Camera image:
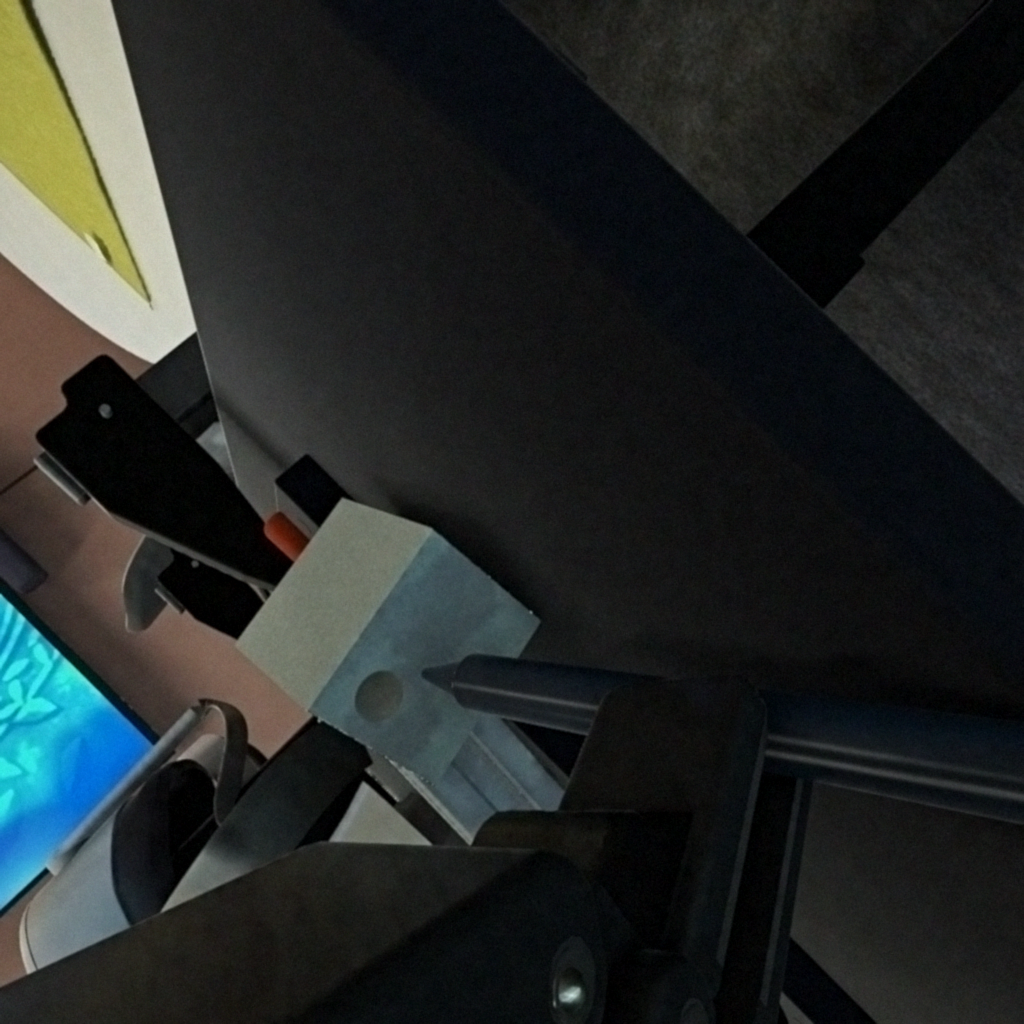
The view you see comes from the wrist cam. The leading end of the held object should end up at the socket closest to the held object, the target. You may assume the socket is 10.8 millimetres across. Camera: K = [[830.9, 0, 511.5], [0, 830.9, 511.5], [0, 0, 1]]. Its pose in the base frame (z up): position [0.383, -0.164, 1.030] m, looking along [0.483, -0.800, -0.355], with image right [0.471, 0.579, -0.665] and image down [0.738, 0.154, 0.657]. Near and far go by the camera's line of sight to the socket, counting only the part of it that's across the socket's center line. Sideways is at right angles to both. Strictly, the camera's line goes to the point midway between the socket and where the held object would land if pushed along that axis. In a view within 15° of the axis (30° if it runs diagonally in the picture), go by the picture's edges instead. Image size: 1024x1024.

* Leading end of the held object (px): (424, 673)
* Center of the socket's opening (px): (379, 696)
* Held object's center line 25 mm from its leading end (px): (516, 688)
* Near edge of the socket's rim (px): (360, 684)
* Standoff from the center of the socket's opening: 14.7 mm
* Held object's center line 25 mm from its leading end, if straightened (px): (499, 720)
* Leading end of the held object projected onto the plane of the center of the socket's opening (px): (388, 651)
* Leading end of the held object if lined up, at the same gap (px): (414, 722)
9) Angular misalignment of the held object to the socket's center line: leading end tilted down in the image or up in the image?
Down
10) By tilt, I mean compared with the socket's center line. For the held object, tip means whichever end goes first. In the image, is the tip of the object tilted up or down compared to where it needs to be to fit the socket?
down
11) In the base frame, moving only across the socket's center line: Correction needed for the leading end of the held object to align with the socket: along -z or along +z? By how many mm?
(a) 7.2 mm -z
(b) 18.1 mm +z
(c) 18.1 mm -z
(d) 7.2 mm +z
d
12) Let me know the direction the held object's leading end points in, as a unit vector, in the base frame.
[0.06, -0.97, 0.23]
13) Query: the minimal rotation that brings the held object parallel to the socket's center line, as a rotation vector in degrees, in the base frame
[13, 0, -3]
